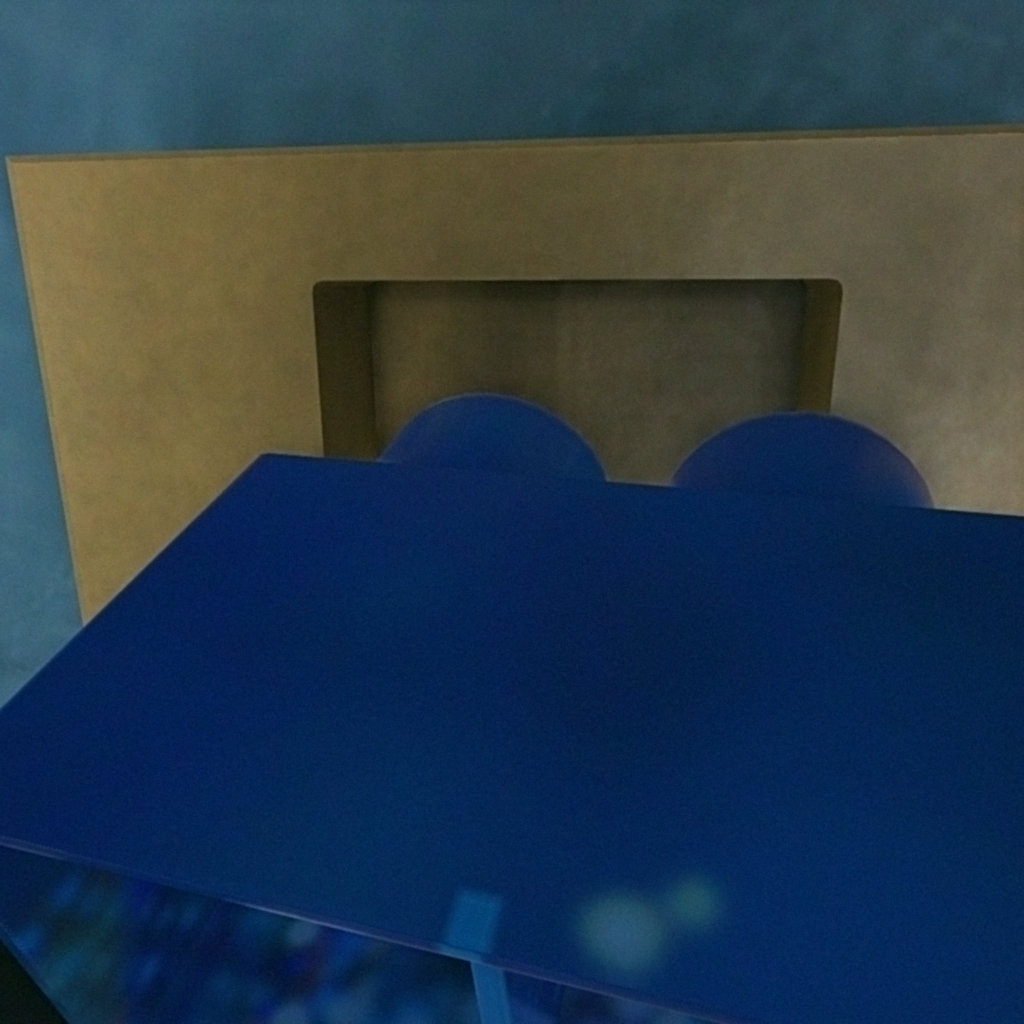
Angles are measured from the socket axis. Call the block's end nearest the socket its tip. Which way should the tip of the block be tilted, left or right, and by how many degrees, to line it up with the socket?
Left, 4 degrees
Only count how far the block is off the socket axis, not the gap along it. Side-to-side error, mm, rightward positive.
11 mm
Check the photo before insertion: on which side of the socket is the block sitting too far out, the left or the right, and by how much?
The right, 11 mm
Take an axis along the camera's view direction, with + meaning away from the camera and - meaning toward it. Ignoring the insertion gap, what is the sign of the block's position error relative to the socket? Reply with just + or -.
+
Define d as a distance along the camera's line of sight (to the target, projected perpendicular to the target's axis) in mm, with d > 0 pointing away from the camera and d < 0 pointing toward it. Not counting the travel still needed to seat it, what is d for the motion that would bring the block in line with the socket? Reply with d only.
-4
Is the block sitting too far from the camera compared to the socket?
Yes
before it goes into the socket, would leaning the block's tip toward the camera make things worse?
yes
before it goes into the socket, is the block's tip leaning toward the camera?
yes
